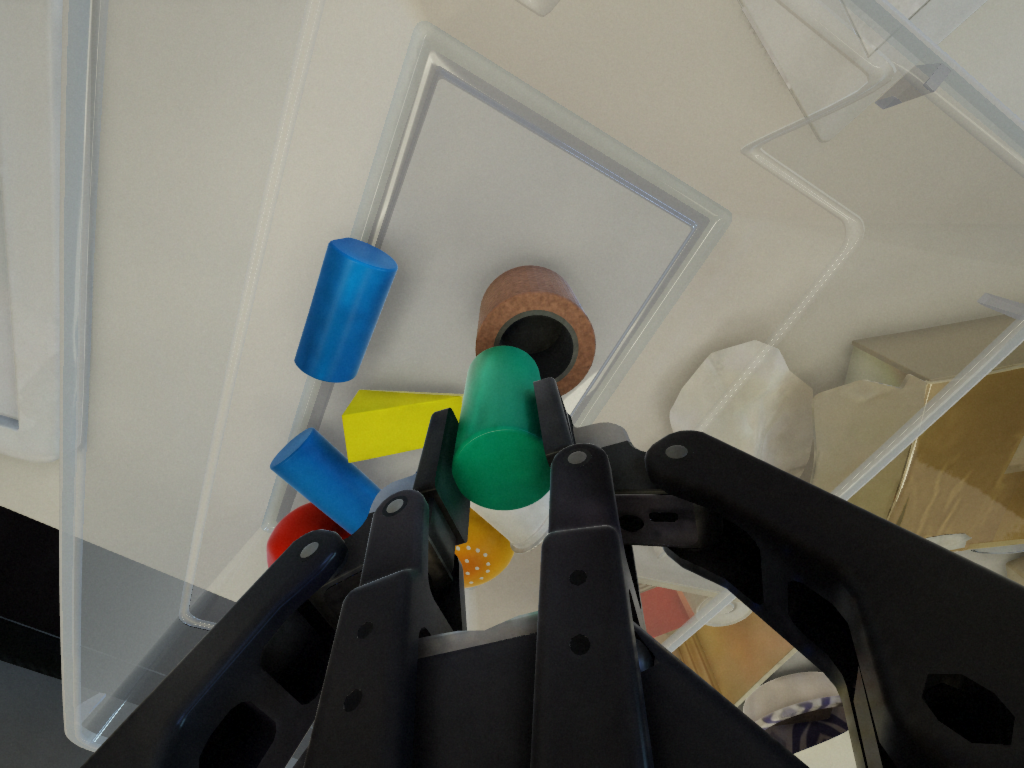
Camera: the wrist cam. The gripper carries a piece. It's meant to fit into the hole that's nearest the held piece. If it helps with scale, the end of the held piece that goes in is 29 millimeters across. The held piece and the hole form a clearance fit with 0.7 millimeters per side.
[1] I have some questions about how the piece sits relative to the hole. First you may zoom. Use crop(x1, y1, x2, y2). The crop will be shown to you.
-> crop(330, 280, 600, 550)
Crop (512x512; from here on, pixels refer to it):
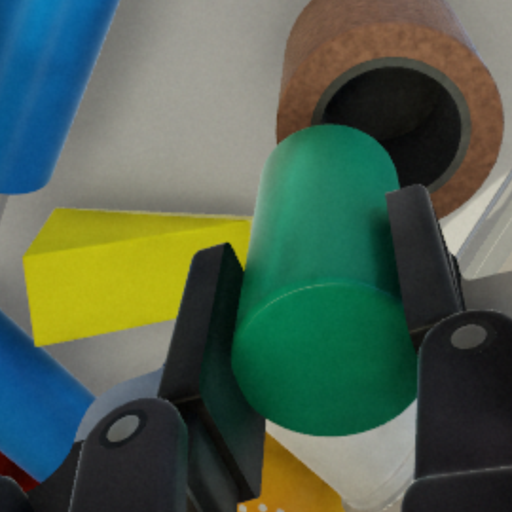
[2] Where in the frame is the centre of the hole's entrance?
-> (390, 135)
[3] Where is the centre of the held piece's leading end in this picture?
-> (328, 185)
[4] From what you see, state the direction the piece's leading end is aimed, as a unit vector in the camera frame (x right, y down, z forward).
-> [-0.02, -0.46, 0.89]
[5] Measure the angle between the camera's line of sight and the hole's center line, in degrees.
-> 24°
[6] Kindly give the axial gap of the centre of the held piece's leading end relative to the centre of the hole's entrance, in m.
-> 0.007 m
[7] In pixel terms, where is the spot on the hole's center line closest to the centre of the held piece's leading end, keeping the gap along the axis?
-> (393, 148)
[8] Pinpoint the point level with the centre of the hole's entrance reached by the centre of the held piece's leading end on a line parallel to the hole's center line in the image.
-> (328, 170)
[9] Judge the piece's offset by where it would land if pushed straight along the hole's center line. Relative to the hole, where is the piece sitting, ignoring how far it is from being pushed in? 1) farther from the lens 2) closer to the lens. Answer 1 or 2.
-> 1
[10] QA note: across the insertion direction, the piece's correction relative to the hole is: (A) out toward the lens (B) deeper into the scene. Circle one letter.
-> A
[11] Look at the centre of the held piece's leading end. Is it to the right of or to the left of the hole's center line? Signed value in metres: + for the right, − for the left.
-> -0.014
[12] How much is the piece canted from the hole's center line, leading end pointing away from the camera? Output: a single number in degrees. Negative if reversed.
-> 1
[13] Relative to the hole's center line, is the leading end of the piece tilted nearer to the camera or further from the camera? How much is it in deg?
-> Further, 1°
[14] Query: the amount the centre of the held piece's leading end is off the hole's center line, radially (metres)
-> 0.016 m
